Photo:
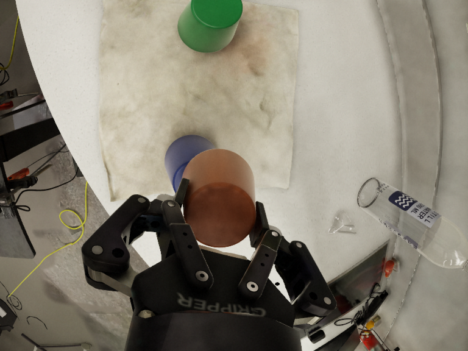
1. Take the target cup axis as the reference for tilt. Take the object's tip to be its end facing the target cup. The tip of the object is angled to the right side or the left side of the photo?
It is angled to the right side.
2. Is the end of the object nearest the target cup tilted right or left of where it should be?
right
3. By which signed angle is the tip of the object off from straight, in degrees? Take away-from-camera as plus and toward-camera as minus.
+8.6°
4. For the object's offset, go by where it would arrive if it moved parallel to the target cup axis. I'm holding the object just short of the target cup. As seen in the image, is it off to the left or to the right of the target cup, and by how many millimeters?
To the right, 20.9 mm
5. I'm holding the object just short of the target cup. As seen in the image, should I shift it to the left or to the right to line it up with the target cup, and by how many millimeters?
To the left, 20.9 mm
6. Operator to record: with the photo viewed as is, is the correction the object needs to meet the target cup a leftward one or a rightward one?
Leftward
